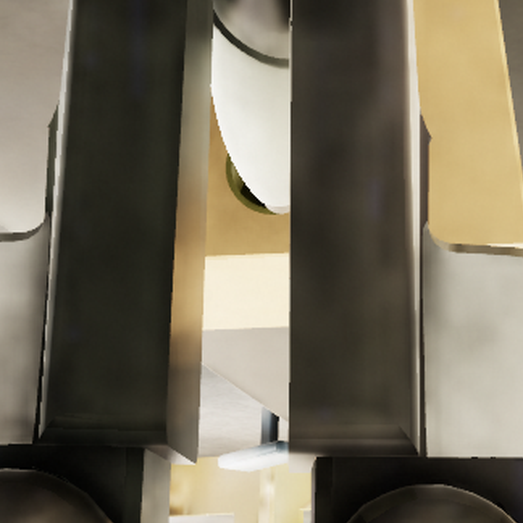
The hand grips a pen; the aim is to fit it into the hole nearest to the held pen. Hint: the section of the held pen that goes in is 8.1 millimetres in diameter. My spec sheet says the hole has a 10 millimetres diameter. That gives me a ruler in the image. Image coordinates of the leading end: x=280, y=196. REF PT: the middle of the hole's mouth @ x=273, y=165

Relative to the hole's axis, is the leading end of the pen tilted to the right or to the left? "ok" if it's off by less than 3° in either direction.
ok
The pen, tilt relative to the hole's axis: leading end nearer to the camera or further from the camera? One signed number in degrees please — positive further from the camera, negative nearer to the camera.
+3
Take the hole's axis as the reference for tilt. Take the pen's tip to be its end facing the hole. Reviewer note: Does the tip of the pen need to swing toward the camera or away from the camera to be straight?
The tip needs to swing 3° toward the camera.
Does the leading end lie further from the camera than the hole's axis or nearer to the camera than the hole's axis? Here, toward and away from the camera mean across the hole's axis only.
nearer
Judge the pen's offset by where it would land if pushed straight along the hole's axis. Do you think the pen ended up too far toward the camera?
Yes
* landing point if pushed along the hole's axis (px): x=282, y=213
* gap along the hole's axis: 5.9 mm
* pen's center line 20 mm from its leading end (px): x=276, y=139
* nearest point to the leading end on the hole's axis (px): x=271, y=147
